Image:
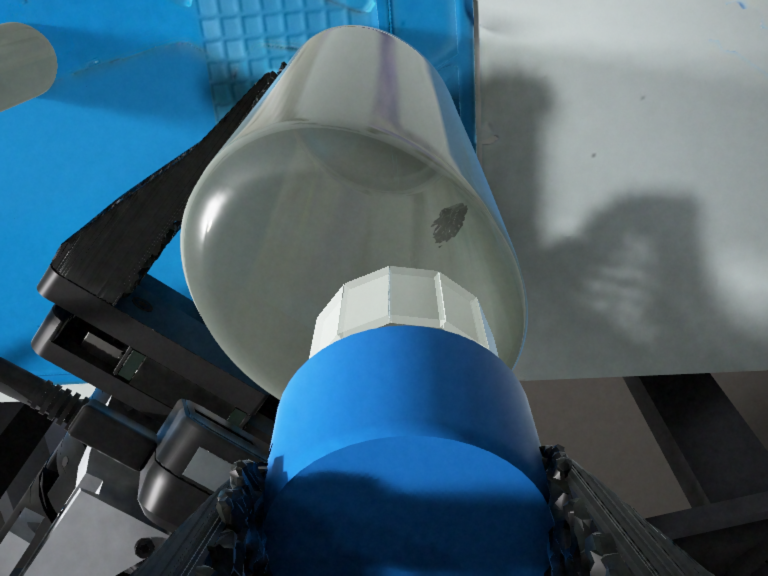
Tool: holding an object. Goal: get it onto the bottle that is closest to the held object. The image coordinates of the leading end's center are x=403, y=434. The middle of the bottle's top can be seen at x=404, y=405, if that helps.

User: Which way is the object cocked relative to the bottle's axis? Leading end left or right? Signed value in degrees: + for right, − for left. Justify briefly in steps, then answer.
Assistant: Leading end at x=403, y=434
20 mm back along its center line: x=408, y=539
If it were straight, that would be at x=406, y=532
The difference has a component of 1.6 px right
At about 8.01 px/mm, that's 1.6 / 8.01 = 0.2 mm
Its back end leans asin(0.2 / 20) = 1° that way, so its leading end points left
So: -1
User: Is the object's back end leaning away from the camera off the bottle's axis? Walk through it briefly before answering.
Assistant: If it were straight, the object would be seen about 37° from end-on
It's seen about 40° from end-on
Its back end leans 40 - 37 = 3° away from the camera, so its leading end points towards the camera
So: Yes
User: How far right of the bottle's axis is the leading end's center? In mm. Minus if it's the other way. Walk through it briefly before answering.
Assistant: Leading end at x=403, y=434, bottle at x=404, y=405
Gap along the axis ≈ 7.3 mm
Pushed straight on, it lands at x=402, y=405
Its miss has a component of 1.4 px left
Scale that way ≈ 6.33 px/mm
Offset = 1.4 / 6.33 = 0.2 mm
So: -0.2
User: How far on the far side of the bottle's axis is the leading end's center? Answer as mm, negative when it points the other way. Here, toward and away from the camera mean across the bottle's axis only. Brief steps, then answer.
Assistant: Leading end at x=403, y=434, bottle at x=404, y=405
Gap along the axis ≈ 7.3 mm
Pushed straight on, it lands at x=402, y=405
Its miss has a component of 0.3 px away from the camera
Scale that way ≈ 5.26 px/mm
Offset = 0.3 / 5.26 = 0.1 mm
So: 0.1
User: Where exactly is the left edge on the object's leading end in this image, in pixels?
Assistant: x=275, y=438
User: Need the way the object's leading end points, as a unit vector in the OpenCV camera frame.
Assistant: [-0.01, -0.49, 0.87]
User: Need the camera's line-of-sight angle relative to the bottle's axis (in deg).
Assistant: 35
